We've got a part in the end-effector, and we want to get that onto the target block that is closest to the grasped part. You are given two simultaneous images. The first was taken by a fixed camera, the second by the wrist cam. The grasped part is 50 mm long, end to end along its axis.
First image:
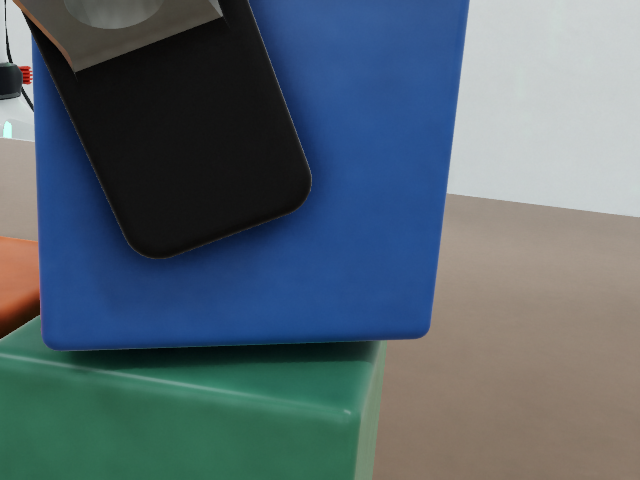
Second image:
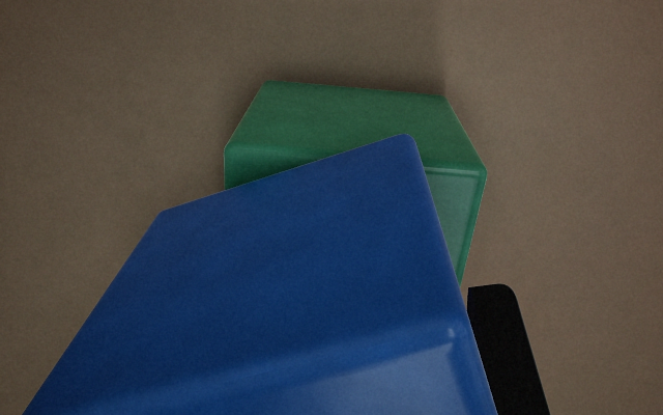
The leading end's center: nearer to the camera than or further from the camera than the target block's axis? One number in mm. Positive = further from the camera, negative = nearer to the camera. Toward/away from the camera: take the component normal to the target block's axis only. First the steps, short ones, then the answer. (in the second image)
The second image: leading end at [324, 277], target block at [344, 269]
The first image: leading end at [226, 285], target block at [220, 310]
Let g be the gap along the axis, d the offset away from the second image's camera, and s the offset to the right in the second image
s ≈ -4.0 mm
In the second image it looks 1.7 mm out along the axis: 0.57 g + 0.82 d + 0.03 s = 1.7
In the first image it looks 4.0 mm out along the axis: 0.93 g + 0.09 d - 0.35 s = 4.0
Solving: g = 2.8 mm, d = 0.3 mm
Answer: 0.3
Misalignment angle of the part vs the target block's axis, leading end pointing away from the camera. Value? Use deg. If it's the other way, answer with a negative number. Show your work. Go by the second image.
If it were straight, the part would be seen about 36° from end-on
It's seen about 36° from end-on
Its tail end leans 36 - 36 = 0°
Answer: 0
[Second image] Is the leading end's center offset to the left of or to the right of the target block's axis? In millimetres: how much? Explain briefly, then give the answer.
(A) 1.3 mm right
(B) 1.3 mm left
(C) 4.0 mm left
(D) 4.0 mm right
Leading end at [324, 277], target block at [344, 269]
Gap along the axis ≈ 2.8 mm
Pushed straight on, it lands at [325, 269]
Its miss has a component of 19.3 px to the left
Scale that way ≈ 4.87 px/mm
Offset = 19.3 / 4.87 = 4.0 mm
Answer: C
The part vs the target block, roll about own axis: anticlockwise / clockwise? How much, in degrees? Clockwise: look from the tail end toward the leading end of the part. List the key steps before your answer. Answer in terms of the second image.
Across its leading end, its midline runs from [213, 307] to [445, 243]
Matched to the target block, that would run from [201, 267] to [447, 287]
So it's rolled about 24° anticlockwise
Answer: 24 degrees anticlockwise
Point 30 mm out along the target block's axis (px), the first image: [229, 113]
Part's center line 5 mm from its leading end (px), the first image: [227, 254]
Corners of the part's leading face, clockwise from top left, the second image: [156, 209], [410, 127], [473, 337], [260, 388]
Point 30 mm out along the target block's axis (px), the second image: [341, 381]
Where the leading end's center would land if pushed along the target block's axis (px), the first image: [225, 301]
